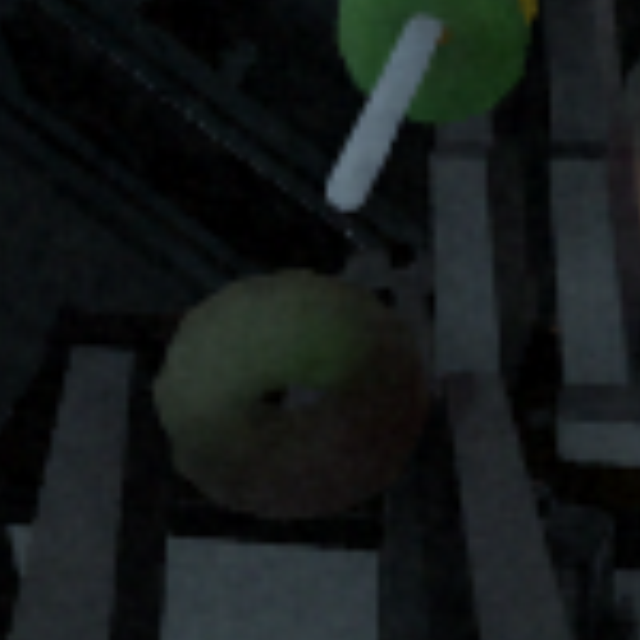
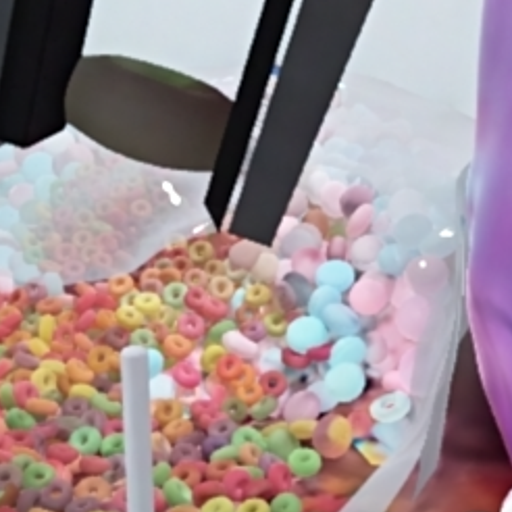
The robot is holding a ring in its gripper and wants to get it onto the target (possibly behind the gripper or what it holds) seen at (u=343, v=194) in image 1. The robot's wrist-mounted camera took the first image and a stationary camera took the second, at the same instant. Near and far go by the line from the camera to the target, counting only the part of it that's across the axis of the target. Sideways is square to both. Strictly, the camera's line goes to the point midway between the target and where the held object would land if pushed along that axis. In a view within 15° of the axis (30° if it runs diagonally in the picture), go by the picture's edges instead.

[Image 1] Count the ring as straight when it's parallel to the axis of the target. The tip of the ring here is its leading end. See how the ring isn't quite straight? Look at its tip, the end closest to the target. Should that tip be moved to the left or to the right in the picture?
Right

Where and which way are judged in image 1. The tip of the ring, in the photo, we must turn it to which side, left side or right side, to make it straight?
right

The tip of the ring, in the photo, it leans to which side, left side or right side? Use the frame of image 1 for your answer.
left

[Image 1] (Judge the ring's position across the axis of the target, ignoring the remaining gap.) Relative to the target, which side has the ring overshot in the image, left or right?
Right

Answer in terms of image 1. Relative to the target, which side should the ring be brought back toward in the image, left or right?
Left

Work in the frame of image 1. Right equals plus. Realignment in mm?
-2.0 mm

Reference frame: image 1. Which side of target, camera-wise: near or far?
Near.

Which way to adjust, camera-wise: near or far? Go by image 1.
Far.
